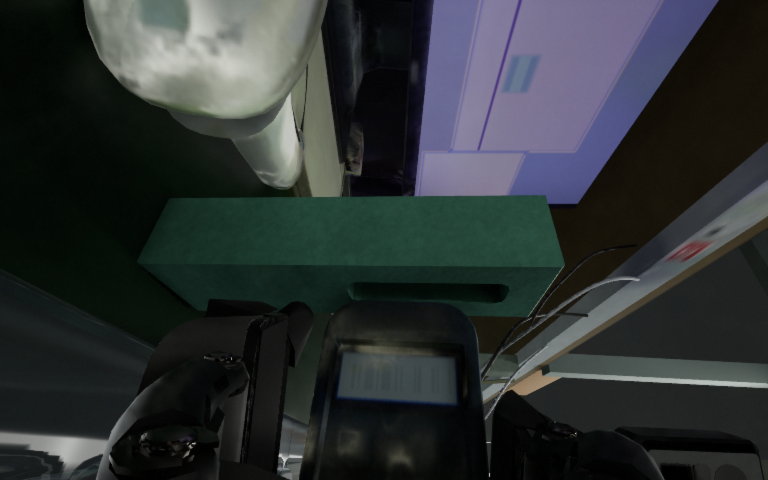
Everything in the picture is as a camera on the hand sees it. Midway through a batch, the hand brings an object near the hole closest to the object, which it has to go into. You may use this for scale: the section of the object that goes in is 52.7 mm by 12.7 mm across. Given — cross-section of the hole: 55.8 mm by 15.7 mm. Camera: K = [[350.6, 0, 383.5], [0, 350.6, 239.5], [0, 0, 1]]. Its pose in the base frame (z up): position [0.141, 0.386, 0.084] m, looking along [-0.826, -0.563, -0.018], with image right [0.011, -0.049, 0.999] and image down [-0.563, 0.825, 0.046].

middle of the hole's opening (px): (426,293)
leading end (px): (401,304)
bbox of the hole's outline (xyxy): [344, 282, 512, 304]
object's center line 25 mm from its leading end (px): (397,373)
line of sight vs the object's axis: 65°

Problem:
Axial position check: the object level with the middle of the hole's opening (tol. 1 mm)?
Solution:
yes
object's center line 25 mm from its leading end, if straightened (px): (399,374)
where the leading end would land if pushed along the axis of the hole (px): (401,302)

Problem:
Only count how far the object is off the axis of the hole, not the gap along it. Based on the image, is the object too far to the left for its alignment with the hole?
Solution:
Yes

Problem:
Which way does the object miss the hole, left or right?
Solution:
left

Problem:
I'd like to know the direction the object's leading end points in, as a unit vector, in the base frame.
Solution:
[-0.02, -1.00, 0.02]

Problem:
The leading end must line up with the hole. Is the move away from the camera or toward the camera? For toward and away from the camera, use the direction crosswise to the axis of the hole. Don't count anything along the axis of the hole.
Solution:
toward

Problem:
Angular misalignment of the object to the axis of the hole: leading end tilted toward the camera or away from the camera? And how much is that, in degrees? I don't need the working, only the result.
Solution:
away, 1°

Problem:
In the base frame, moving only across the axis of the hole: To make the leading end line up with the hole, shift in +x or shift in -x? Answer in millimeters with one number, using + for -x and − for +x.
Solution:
-9

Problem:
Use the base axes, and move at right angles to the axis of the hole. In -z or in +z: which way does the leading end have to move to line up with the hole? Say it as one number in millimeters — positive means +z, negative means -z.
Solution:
8

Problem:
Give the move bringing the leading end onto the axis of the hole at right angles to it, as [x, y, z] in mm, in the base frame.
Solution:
[9.1, 0.0, 8.4]

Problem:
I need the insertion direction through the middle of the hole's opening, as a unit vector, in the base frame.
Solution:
[0.00, -1.00, 0.00]

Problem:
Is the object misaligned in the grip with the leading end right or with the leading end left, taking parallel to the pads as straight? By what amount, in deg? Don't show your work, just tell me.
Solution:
left, 1°

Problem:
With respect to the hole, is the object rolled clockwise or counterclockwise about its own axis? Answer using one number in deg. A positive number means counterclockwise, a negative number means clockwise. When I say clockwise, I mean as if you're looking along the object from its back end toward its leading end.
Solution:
1
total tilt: 2°
